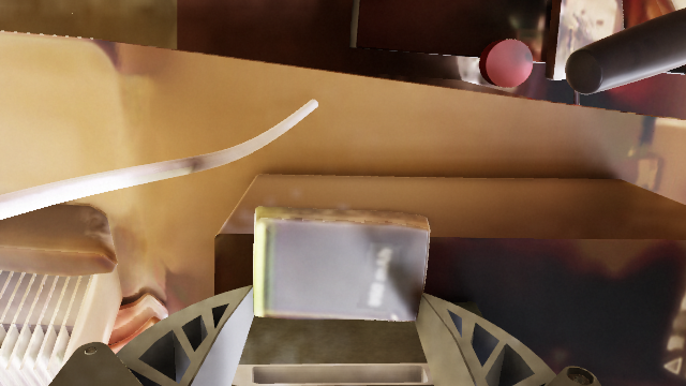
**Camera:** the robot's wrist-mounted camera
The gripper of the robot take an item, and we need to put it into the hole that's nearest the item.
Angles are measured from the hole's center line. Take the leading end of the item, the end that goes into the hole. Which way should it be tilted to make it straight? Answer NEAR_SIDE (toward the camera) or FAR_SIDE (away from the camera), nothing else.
NEAR_SIDE
